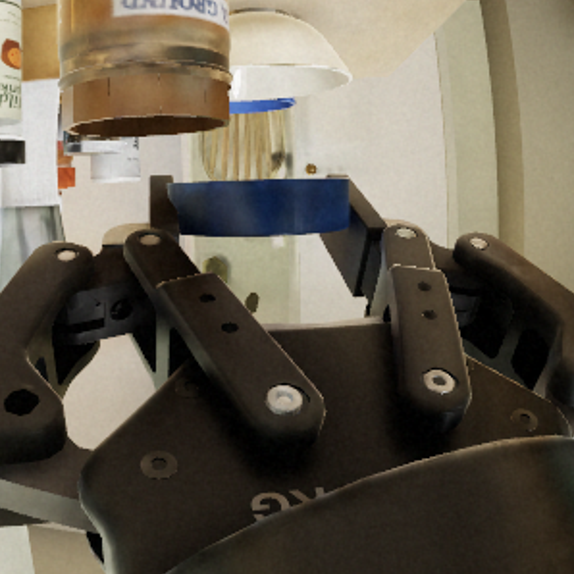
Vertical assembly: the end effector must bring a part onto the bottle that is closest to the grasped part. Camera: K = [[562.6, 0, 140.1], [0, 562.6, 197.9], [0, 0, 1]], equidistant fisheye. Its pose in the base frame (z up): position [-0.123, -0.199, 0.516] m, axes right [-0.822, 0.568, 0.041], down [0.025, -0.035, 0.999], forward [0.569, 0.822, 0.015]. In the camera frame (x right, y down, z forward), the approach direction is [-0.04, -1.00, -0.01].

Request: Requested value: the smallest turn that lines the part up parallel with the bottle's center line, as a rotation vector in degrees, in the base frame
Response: [0, 0, 0]

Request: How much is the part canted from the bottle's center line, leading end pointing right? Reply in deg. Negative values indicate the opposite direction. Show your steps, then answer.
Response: Leading end at [258, 180]
10 mm back along its center line: [259, 216]
If it were straight, that would be at [259, 216]
The difference has a component of 0.3 px left
At about 3.56 px/mm, that's 0.3 / 3.56 = 0.1 mm
Its back end leans asin(0.1 / 10) = 1° that way, so its leading end points right
Answer: 1

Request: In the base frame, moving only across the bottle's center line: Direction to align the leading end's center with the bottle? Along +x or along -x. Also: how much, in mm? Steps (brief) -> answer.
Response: Move right ≈ -29.4 mm, along [-0.88, 0.47, 0.00]
Move to the far side ≈ -9.1 mm, along [0.47, 0.88, 0.00]
x: -29.4 × -0.88 + -9.1 × 0.47 = 21.6 mm
Answer: 21.6 mm +x

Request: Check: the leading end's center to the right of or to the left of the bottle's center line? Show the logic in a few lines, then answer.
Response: Leading end at [258, 180], bottle at [147, 128]
Gap along the axis ≈ 14.9 mm
Pushed straight on, it lands at [255, 127]
Its miss has a component of 108.5 px right
Scale that way ≈ 3.69 px/mm
Offset = 108.5 / 3.69 = 29.4 mm
Answer: right

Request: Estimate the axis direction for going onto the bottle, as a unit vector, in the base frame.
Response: [0.00, 0.00, -1.00]

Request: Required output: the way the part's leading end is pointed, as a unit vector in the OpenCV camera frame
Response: [-0.03, -1.00, -0.01]

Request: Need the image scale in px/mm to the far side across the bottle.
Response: 0.6

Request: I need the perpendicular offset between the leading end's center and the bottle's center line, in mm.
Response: 30.8
